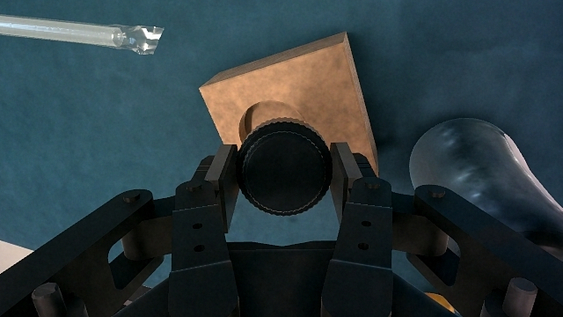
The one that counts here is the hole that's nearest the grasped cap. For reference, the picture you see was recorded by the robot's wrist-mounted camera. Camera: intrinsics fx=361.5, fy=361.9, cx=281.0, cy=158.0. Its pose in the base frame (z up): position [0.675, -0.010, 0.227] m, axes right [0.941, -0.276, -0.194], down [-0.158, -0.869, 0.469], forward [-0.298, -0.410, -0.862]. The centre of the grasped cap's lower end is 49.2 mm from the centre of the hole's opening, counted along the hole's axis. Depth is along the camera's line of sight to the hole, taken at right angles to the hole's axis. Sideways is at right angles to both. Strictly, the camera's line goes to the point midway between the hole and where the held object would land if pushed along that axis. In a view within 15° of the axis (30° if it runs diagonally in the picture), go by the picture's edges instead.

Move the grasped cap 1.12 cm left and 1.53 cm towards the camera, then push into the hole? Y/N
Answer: No. That move goes the wrong way. Tilt the grasped cap's rear end 4° left and 18° away from the camera, pivoting on its leading end. Shift the grasped cap 1.12 cm left and 1.53 cm away from the camera. Then slide it straight in.

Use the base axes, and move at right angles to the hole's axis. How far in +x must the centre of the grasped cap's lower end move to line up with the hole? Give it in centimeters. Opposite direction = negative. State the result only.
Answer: -1.83

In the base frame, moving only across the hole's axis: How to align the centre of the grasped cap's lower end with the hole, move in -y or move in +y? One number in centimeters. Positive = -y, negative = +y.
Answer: 0.50

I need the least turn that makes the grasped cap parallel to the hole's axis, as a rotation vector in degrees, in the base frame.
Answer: [11, -14, 0]

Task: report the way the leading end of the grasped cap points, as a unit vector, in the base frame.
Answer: [-0.24, -0.19, -0.95]
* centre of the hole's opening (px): (273,134)
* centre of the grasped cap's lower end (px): (284,161)
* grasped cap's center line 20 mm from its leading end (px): (284,174)
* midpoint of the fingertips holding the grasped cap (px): (284,168)
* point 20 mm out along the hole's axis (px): (265,149)
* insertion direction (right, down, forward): [0.19, -0.47, 0.86]
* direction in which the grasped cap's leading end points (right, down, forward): [0.01, -0.24, 0.97]
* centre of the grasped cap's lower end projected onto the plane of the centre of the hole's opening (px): (300,121)
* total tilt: 18°
